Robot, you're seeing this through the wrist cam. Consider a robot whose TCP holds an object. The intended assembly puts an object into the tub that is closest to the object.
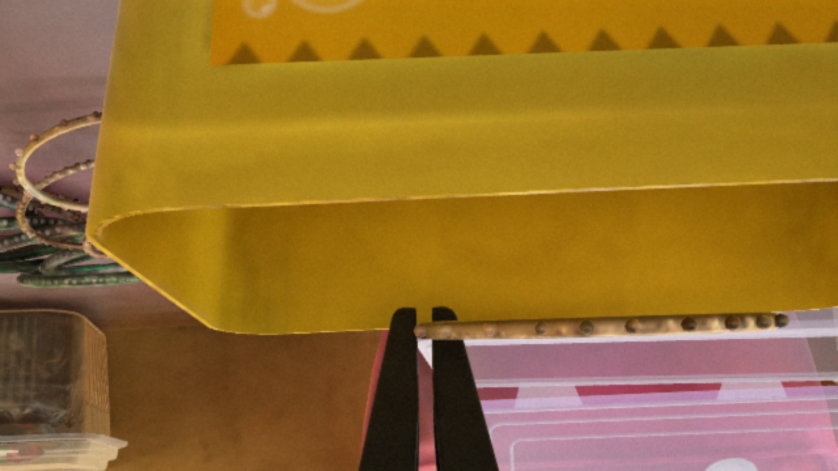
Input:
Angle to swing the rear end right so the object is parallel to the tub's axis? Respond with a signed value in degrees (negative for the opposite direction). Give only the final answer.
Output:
3

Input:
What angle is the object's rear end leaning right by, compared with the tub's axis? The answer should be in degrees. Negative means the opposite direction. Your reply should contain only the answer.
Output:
-3

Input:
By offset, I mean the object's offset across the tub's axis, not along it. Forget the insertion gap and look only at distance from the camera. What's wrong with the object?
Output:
Too far from the camera.

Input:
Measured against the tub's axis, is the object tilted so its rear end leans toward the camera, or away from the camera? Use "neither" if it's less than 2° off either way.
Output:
away

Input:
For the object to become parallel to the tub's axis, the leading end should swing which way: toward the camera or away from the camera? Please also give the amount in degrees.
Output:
10° away
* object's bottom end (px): [589, 317]
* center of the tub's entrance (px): [581, 273]
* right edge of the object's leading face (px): [784, 311]
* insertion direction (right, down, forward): [-0.05, -0.96, 0.28]
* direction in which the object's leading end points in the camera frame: [-0.03, -0.99, 0.11]
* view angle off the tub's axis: 77°
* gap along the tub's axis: 5.7 mm
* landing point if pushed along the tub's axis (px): [585, 282]
